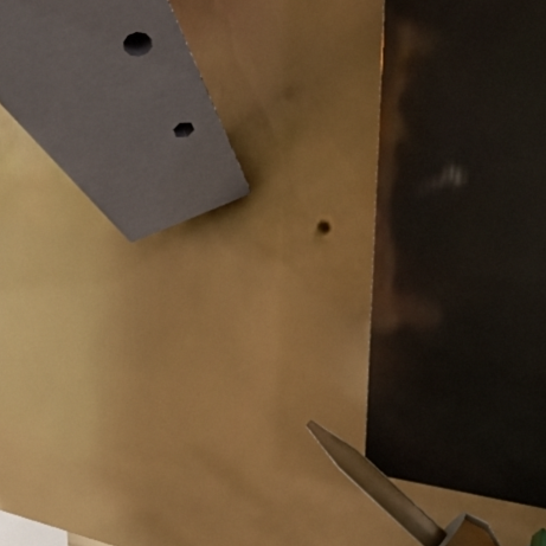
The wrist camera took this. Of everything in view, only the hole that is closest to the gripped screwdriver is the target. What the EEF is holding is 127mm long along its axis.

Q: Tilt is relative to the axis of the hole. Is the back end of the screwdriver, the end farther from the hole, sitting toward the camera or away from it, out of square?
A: Away from it

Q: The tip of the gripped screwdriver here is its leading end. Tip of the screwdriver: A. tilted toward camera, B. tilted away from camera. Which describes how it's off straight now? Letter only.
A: A

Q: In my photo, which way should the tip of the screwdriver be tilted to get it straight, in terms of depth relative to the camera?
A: Away from the camera

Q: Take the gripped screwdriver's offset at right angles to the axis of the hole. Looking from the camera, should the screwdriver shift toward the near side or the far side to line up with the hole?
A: Near side

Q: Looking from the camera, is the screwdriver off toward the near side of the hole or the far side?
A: Far side

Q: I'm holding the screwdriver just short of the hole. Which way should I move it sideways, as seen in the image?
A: Left.

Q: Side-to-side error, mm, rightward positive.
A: 2.8 mm

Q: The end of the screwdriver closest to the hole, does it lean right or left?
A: It leans left.

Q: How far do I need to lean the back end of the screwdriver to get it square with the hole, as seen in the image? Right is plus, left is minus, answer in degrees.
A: -24°

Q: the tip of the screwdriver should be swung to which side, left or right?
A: right
